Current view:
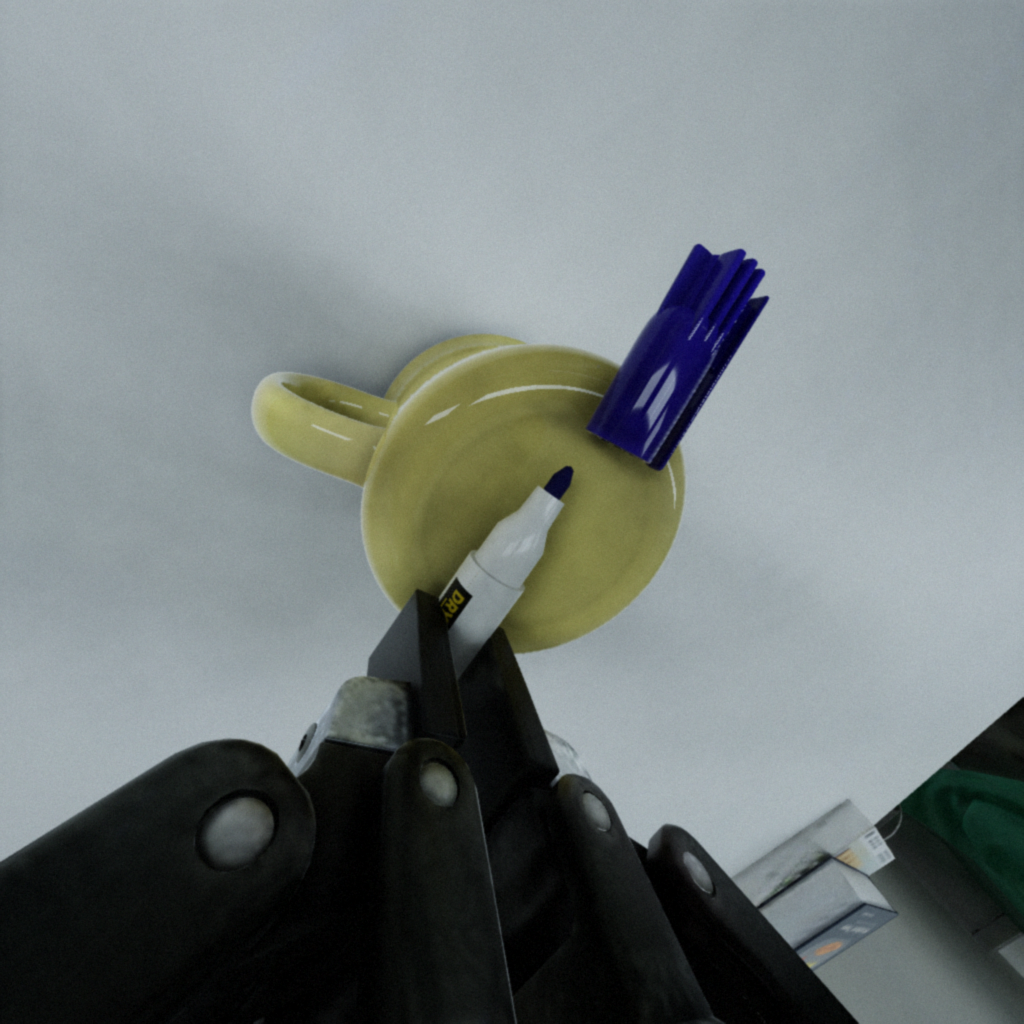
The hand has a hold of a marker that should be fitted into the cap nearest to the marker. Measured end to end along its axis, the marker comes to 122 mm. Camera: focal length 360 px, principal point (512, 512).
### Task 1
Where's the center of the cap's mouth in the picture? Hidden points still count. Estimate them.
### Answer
(616, 446)

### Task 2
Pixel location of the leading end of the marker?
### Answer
(571, 466)

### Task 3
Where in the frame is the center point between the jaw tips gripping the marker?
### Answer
(439, 640)

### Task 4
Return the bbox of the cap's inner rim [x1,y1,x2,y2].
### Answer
[589, 432, 644, 461]

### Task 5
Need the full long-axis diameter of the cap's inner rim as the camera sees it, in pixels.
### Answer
62 px

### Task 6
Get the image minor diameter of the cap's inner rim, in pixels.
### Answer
1 px

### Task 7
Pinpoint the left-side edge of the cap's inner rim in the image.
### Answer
(589, 432)

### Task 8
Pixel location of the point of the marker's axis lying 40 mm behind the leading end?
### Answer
(470, 609)

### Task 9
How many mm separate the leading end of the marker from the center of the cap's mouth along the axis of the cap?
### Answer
8.2 mm

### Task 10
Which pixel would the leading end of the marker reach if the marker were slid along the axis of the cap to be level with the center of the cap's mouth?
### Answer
(590, 432)

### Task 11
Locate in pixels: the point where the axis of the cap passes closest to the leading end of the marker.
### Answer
(596, 479)

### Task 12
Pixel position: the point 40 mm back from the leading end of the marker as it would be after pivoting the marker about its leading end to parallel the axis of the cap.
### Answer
(490, 607)

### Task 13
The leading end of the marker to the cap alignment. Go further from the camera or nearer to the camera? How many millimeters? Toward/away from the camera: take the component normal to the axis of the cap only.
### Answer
Can't tell exactly from this view: probably between 11.0 mm nearer and 11.0 mm further. I'd look again from closer, or from another side.

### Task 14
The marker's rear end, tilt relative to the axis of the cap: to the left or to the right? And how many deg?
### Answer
Left, 5 deg

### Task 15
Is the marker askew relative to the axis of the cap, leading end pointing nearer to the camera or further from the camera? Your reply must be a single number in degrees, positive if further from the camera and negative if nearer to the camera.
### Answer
+10

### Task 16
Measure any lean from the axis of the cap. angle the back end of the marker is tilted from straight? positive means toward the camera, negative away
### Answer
+10°
